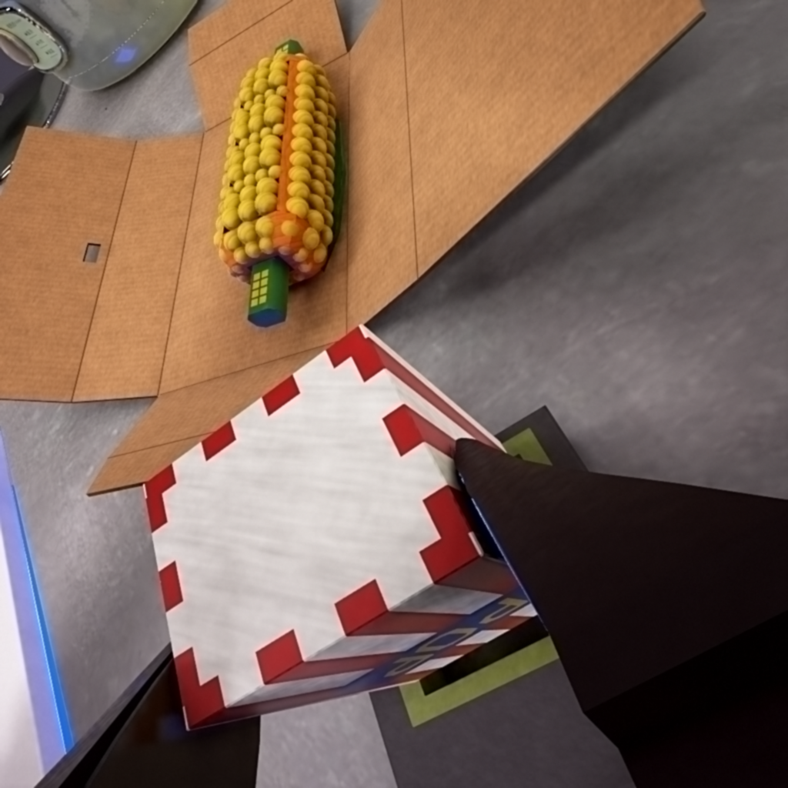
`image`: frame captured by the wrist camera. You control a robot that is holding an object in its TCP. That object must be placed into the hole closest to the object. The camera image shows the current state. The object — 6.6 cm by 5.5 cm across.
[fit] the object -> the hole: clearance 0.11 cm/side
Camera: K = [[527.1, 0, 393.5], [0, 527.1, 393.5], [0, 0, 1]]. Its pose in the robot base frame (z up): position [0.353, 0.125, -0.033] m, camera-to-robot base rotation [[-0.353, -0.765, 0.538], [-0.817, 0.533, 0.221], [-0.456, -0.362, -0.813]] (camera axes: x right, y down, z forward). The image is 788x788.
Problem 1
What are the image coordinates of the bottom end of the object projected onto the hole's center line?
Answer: [467, 567]

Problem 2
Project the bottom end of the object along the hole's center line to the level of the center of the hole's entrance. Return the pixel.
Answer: [465, 558]

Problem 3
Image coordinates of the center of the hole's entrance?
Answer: [474, 569]

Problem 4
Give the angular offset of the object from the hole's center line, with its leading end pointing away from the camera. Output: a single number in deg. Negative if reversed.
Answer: 1

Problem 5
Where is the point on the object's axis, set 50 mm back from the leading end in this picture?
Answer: [395, 541]

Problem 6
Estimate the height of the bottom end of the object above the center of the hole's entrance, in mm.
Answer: 6.8 mm

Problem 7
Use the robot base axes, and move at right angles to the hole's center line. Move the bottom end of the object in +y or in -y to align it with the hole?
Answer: -y

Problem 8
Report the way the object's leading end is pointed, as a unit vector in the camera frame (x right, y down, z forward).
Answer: [0.44, 0.34, 0.83]

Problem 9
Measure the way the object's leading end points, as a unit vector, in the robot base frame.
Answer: [0.03, 0.01, -1.00]

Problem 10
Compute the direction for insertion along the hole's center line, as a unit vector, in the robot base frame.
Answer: [0.00, 0.00, -1.00]

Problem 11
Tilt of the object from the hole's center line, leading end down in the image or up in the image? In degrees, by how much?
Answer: Up, 1°

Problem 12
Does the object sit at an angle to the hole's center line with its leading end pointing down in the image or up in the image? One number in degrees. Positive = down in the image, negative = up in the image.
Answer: -1

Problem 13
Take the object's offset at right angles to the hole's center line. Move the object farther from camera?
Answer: No

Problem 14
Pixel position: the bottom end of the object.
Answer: [458, 556]
